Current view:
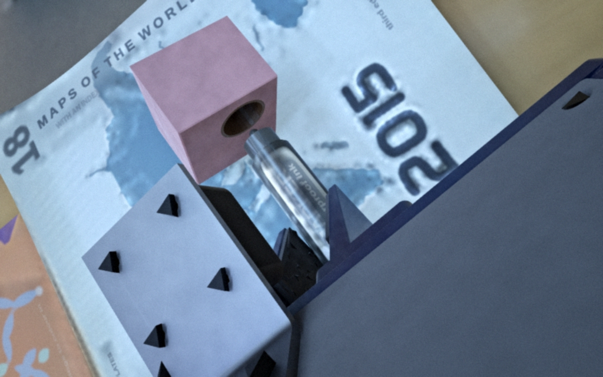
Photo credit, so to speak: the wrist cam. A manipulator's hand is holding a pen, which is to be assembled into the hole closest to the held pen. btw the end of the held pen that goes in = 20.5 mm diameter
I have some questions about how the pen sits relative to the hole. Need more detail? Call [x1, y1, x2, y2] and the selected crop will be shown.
[180, 40, 390, 250]
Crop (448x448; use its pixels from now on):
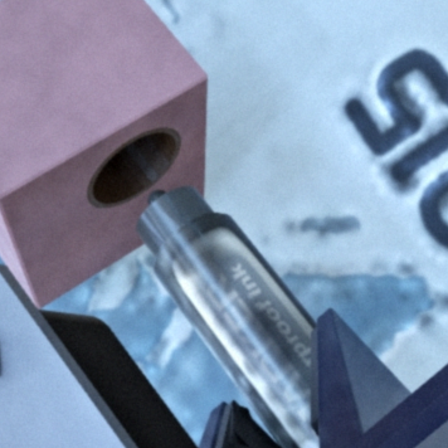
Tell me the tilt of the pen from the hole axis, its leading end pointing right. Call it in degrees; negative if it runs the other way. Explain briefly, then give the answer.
Leading end at [152, 192]
50 mm back along its center line: [289, 370]
If it were straight, that would be at [293, 371]
The difference has a component of 3.3 px left
At about 4.97 px/mm, that's 3.3 / 4.97 = 0.7 mm
Its back end leans asin(0.7 / 50) = 1° that way, so its leading end points right
Final answer: 1
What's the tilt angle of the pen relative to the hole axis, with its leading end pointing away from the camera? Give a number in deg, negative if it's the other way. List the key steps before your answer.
Leading end at [152, 192]
50 mm back along its center line: [289, 370]
If it were straight, that would be at [293, 371]
The difference has a component of 2.8 px towards the camera
At about 0.99 px/mm, that's 2.8 / 0.99 = 2.8 mm
Its back end leans asin(2.8 / 50) = 3° that way, so its leading end points away from the camera
Final answer: 3
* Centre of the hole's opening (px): [134, 168]
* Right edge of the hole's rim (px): [174, 138]
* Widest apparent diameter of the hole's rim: 99 px
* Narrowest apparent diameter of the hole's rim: 45 px
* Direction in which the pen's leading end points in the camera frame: [-0.58, -0.75, 0.31]
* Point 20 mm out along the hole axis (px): [188, 236]
